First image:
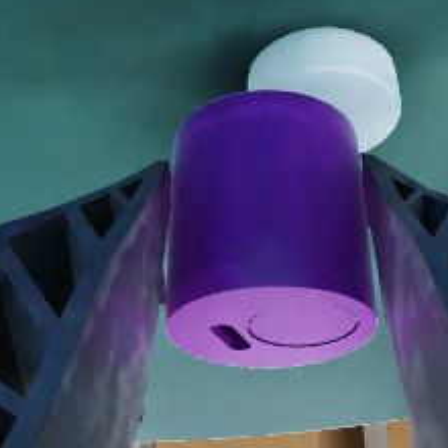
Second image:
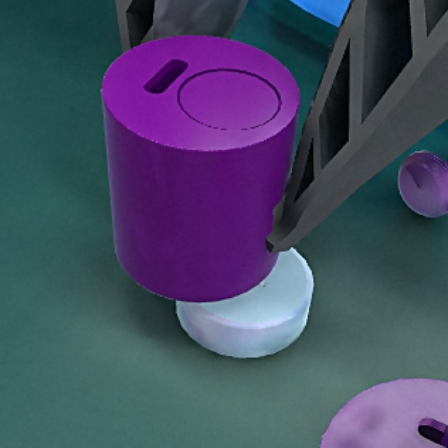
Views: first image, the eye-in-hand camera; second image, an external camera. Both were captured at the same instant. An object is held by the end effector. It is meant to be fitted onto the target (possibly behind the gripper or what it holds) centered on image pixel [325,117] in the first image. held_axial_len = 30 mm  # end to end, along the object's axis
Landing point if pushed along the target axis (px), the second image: x=197, y=255
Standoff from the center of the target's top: 3 mm
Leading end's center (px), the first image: x=266, y=146
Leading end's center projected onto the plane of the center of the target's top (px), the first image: x=265, y=130
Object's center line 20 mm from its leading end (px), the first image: x=269, y=265
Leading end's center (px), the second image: x=198, y=241
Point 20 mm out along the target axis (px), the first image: x=334, y=231
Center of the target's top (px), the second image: x=246, y=276
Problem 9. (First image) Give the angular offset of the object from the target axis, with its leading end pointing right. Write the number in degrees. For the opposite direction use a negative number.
0
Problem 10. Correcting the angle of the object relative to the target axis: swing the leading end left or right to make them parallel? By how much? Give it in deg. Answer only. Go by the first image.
0 degrees
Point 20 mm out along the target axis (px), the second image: x=256, y=183
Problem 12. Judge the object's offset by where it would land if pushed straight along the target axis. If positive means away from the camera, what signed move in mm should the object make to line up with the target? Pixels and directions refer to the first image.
-2 mm
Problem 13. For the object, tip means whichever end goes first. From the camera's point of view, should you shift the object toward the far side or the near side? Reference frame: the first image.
The near side
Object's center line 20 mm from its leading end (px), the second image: x=200, y=146
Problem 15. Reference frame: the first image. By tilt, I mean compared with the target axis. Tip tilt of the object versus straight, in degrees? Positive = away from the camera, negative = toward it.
-2°
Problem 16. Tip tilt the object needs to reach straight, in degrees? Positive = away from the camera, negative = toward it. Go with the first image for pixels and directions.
+2°
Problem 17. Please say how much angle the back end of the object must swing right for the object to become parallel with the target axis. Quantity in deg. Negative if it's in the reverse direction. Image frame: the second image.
1
